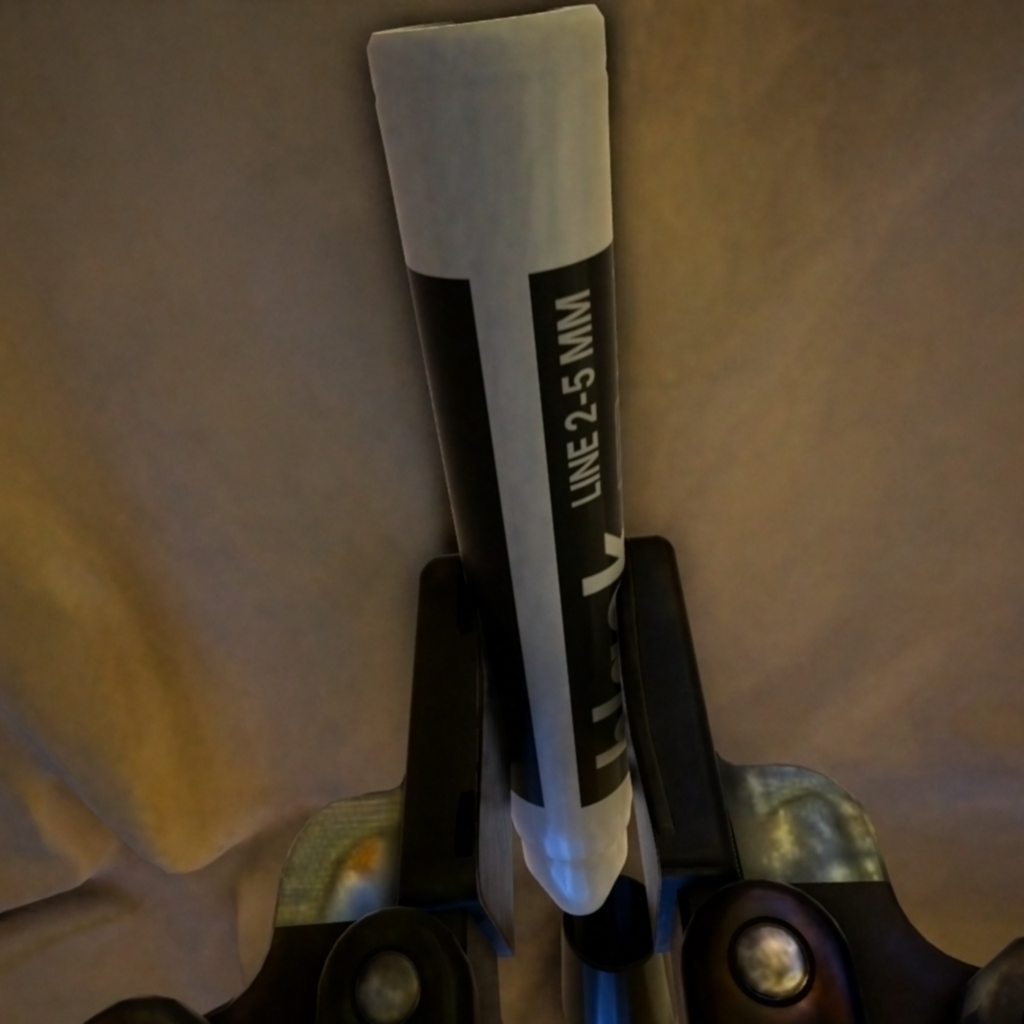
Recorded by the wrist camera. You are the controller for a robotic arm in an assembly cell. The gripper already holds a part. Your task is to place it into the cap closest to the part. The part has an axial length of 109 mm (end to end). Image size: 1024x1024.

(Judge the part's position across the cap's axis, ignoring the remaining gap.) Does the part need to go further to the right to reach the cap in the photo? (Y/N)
Y
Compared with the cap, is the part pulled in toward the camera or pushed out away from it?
Pulled in
